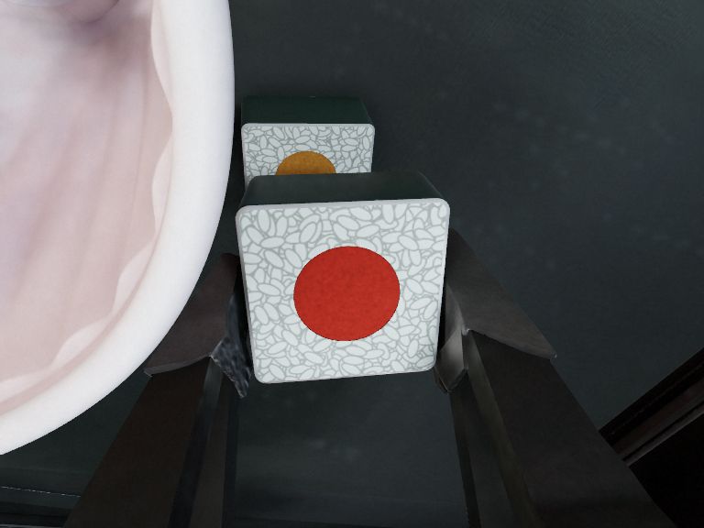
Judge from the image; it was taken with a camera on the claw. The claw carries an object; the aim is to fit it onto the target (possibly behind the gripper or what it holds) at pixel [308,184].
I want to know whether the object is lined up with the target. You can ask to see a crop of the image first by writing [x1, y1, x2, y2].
[100, 40, 520, 460]
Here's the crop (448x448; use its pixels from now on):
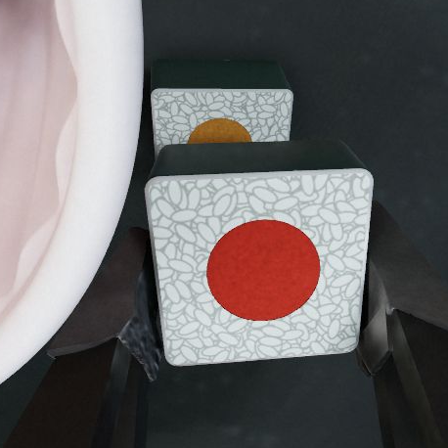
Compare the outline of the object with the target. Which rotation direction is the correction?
Clockwise
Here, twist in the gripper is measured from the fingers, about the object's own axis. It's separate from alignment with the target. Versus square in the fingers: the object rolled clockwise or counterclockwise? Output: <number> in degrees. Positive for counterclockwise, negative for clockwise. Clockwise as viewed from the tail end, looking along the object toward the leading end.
-1
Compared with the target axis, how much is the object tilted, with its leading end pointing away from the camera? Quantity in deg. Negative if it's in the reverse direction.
16
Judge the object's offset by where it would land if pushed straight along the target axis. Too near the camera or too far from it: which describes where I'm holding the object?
Too near the camera.
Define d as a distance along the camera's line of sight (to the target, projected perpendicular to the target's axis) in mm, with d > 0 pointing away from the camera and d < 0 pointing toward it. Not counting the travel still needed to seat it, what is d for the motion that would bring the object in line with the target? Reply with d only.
4.4
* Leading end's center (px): (256,227)
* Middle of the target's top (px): (222,154)
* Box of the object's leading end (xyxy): [157, 138, 347, 307]
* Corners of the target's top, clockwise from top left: (148,89), (295,89), (283,207), (158,212)
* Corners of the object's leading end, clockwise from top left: (157,143), (347,138), (339,300), (173,307)
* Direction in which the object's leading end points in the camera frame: [-0.07, -0.40, 0.91]
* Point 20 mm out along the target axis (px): (230,195)
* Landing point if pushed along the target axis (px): (235,137)
